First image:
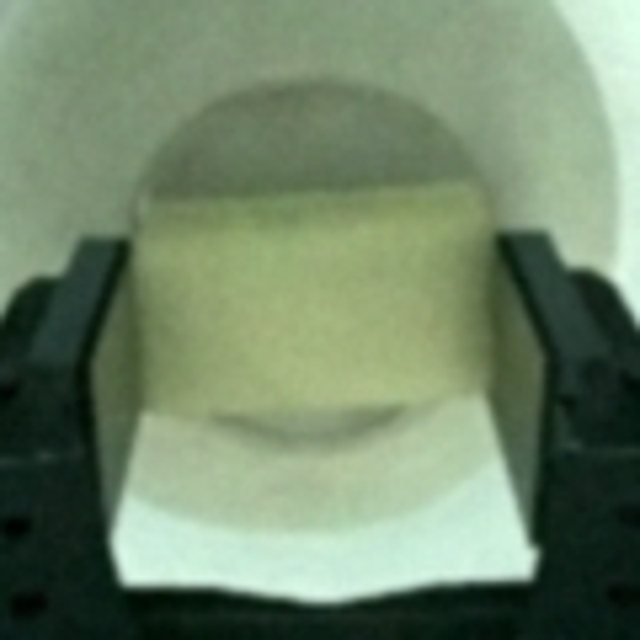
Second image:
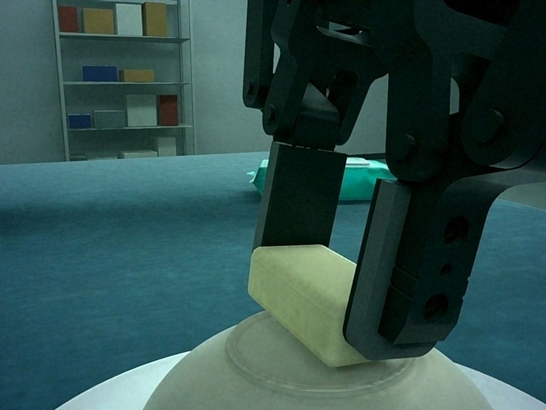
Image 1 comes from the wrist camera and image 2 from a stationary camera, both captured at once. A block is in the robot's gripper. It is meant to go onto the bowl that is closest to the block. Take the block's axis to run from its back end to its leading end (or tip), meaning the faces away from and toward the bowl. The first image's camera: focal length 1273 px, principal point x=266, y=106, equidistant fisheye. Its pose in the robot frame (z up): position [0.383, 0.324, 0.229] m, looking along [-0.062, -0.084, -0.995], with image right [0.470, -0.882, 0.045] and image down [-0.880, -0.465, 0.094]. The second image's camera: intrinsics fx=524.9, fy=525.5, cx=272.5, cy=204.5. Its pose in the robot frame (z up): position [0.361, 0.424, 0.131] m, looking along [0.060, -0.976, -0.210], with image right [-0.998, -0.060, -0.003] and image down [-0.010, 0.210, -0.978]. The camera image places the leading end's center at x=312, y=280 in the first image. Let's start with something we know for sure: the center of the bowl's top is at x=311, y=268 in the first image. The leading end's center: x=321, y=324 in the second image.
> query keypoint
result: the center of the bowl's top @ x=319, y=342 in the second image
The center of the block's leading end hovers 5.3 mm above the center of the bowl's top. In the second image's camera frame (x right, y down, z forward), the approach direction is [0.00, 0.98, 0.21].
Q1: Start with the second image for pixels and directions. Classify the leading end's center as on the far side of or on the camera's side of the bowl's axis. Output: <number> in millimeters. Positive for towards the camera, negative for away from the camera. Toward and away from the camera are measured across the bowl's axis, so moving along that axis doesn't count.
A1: 0
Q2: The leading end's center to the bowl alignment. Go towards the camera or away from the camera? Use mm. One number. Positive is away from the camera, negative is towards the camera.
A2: 0
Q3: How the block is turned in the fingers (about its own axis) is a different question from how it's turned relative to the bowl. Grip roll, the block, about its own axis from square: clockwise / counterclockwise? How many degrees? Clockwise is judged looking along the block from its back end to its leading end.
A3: Counterclockwise, 3.0 degrees
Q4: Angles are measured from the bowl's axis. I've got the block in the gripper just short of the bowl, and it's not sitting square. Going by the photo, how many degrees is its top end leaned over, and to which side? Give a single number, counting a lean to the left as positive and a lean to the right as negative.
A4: -7.0°
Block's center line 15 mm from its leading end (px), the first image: x=314, y=322
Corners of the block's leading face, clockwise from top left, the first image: x=137, y=200, x=476, y=178, x=481, y=354, x=155, y=374
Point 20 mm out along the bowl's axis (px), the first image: x=325, y=306
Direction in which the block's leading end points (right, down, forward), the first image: [0.02, -0.20, 0.98]
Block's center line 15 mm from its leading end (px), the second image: x=329, y=270
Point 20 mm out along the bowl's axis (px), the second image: x=320, y=270
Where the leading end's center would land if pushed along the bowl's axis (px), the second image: x=320, y=342
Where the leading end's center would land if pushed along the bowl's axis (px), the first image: x=309, y=270
